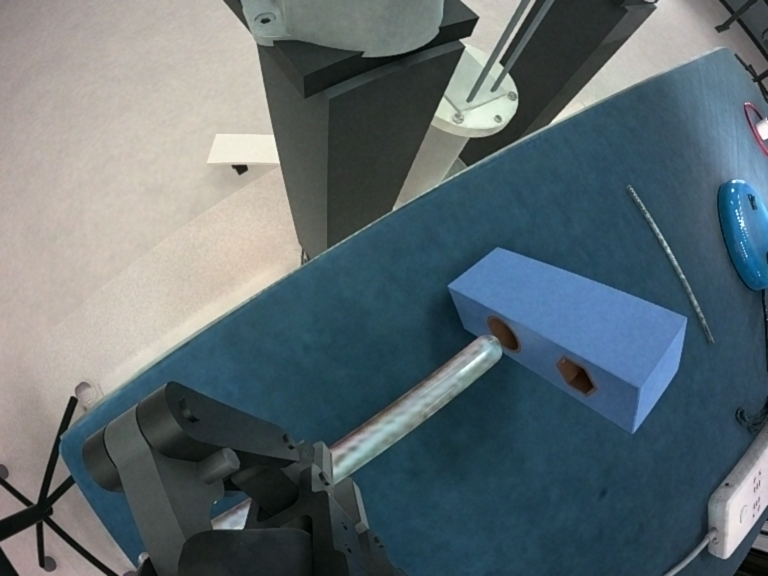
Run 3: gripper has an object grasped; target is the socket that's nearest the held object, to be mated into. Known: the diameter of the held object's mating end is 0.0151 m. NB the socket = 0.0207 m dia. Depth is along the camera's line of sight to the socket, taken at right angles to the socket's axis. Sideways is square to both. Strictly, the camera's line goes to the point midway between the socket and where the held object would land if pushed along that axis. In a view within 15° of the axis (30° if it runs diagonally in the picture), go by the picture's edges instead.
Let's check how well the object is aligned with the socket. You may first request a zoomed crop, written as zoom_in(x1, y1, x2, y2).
zoom_in(420, 300, 560, 440)
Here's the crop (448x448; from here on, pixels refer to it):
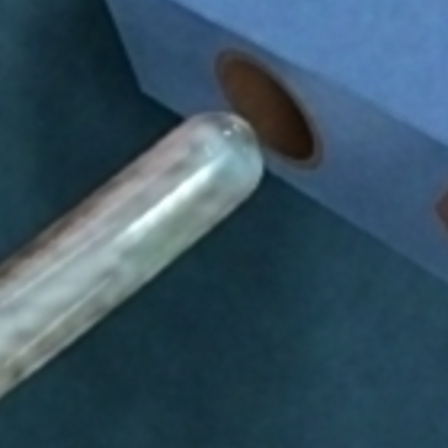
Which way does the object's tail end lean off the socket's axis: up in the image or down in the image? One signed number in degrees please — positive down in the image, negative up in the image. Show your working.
Leading end at (248, 132)
30 mm back along its center line: (105, 248)
If it were straight, that would be at (105, 254)
The difference has a component of 4.4 px up in the image
At about 6.66 px/mm, that's 4.4 / 6.66 = 0.7 mm
Its tail end leans asin(0.7 / 30) = 1° that way, so its leading end points down in the image
Answer: -1
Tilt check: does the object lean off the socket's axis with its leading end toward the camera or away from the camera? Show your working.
If it were straight, the object would be seen about 68° from end-on
It's seen about 64° from end-on
Its tail end leans 68 - 64 = 4° toward the camera, so its leading end points away from the camera
Answer: Away
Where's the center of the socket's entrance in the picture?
(268, 110)
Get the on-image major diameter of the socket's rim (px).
128 px
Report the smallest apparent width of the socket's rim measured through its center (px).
51 px
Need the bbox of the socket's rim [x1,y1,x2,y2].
[223, 59, 314, 160]
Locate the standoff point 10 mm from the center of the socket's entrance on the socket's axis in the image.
(224, 149)
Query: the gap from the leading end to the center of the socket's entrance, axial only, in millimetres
6.2 mm
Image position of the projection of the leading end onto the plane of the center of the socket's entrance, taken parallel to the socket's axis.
(275, 108)
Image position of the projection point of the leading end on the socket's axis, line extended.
(240, 134)
